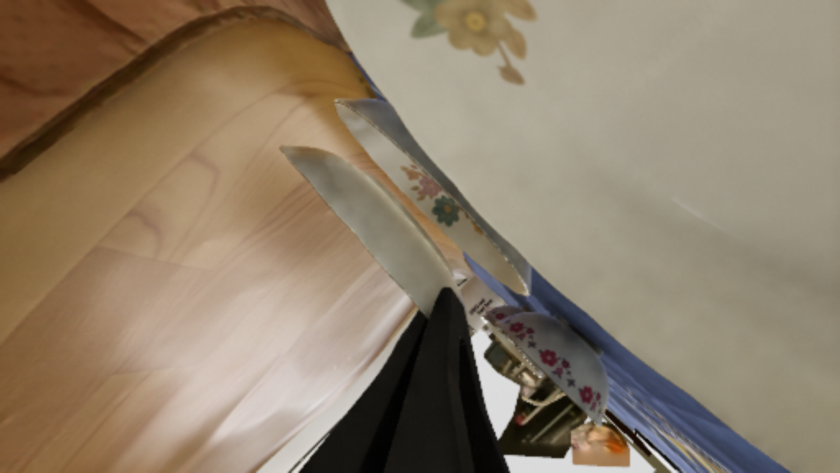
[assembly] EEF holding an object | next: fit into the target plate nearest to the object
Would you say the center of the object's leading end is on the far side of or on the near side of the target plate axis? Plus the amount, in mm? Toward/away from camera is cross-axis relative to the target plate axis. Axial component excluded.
Can't tell exactly from this view: probably between 8.0 mm to the near side and 21.0 mm to the far side. A closer look or another angle would help.

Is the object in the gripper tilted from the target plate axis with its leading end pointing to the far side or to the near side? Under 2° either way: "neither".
far side

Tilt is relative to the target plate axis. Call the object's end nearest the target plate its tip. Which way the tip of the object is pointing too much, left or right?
It points too much to the right.

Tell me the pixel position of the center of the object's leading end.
(406, 225)

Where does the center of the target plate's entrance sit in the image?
(429, 204)

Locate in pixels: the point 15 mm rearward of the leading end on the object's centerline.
(381, 247)

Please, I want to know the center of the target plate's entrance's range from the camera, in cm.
15.1 cm

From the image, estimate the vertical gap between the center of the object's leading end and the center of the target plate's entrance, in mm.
14.0

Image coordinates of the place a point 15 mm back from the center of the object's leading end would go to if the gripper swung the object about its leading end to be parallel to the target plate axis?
(382, 249)

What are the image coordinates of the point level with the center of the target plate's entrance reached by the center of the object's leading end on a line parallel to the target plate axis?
(428, 203)
